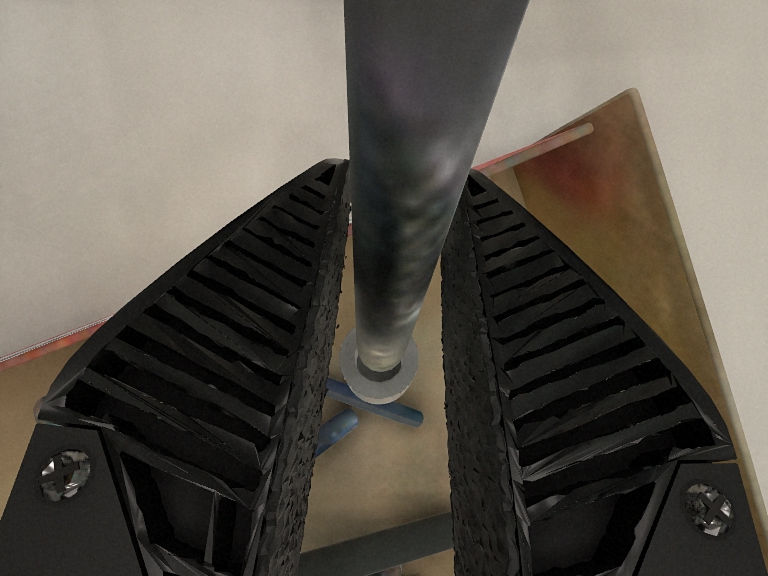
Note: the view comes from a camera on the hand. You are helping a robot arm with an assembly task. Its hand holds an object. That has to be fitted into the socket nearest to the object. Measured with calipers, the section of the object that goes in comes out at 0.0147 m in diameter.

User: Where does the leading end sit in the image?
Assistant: [380, 350]
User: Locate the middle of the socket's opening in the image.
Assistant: [379, 357]
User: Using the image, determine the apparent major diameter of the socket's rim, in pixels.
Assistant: 49
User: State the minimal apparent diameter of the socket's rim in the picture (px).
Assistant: 48
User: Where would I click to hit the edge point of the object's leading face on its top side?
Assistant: [380, 329]
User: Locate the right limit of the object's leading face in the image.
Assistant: [402, 351]
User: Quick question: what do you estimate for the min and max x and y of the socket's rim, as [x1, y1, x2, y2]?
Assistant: [354, 333, 403, 381]
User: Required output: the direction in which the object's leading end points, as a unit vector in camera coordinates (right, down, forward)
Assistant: [-0.05, 0.40, 0.91]
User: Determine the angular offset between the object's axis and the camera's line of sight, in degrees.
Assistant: 16
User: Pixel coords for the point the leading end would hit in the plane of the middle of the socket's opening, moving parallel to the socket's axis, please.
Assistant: [380, 356]
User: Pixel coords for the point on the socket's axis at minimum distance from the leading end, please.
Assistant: [379, 351]
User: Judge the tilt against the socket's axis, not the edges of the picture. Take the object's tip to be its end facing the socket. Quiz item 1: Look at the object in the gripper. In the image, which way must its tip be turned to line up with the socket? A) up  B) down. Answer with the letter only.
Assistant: A
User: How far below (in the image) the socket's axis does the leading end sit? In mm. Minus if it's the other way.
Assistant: 0
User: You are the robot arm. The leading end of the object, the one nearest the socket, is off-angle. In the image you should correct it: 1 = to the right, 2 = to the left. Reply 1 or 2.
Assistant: 1
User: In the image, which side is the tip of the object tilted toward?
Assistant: Left
